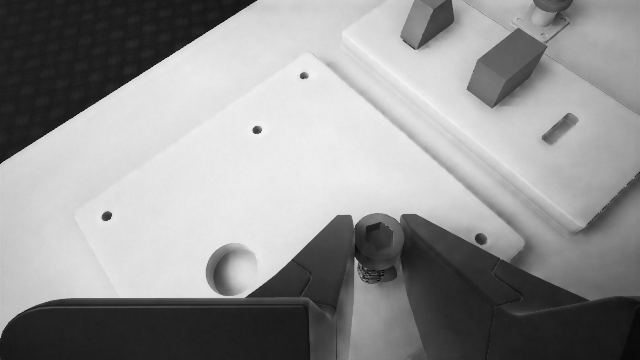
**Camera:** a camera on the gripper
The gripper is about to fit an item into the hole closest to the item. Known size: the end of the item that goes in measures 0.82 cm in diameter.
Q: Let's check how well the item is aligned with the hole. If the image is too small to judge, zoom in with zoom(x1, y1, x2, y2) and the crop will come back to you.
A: zoom(300, 220, 410, 330)
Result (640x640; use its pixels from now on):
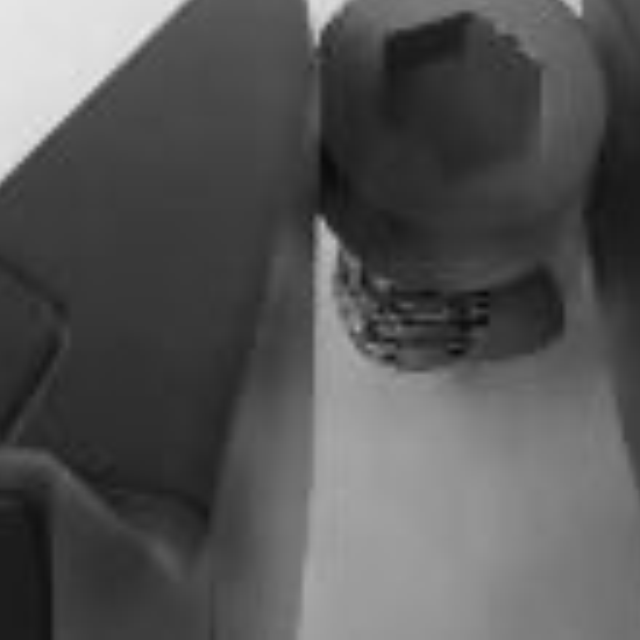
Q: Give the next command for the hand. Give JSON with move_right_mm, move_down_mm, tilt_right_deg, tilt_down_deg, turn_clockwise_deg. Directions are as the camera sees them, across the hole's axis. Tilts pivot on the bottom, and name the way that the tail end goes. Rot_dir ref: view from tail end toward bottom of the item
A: {"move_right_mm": 4.7, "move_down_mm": -1.4, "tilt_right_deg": -3, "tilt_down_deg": 5, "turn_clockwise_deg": 0}
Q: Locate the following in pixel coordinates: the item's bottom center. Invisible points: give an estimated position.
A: (411, 294)
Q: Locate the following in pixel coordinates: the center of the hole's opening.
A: (496, 275)
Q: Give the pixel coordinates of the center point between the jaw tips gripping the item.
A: (433, 77)
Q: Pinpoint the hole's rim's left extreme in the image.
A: (413, 276)
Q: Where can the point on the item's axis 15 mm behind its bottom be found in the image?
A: (435, 196)
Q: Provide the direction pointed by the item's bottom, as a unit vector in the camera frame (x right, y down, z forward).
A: [0.03, 0.51, 0.86]
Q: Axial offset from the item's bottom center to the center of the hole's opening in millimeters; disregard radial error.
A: Unclear from nearly end-on: about 0 to 8 mm. A side view would help.
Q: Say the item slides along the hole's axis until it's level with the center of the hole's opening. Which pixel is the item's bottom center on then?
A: (410, 303)
